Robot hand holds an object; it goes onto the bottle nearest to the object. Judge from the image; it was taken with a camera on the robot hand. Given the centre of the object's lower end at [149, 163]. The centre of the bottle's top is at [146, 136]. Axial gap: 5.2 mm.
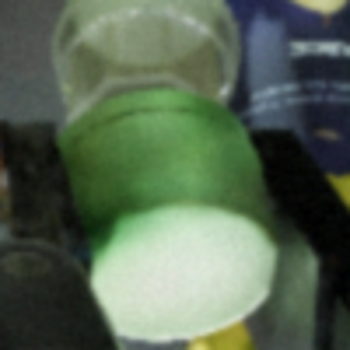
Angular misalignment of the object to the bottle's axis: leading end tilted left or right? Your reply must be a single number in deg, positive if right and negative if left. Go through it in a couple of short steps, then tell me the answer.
Leading end at [149, 163]
10 mm back along its center line: [162, 224]
If it were straight, that would be at [150, 218]
The difference has a component of 11.6 px right
At about 8.64 px/mm, that's 11.6 / 8.64 = 1.3 mm
Its tail end leans asin(1.3 / 10) = 7° that way, so its leading end points left
Answer: -7
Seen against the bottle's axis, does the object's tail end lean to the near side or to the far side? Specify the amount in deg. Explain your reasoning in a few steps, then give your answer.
Leading end at [149, 163]
10 mm back along its center line: [162, 224]
If it were straight, that would be at [150, 218]
The difference has a component of 6.6 px to the far side
At about 6.4 px/mm, that's 6.6 / 6.4 = 1.0 mm
Its tail end leans asin(1.0 / 10) = 6° that way, so its leading end points to the near side
Answer: 6 deg to the far side
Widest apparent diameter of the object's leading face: 204 px
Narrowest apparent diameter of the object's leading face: 141 px
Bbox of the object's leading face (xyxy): [48, 88, 250, 231]
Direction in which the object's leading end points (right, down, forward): [0.00, -0.60, 0.80]
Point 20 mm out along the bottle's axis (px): [149, 246]
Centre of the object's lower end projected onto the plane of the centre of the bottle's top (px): [148, 136]
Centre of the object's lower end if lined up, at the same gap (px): [147, 162]
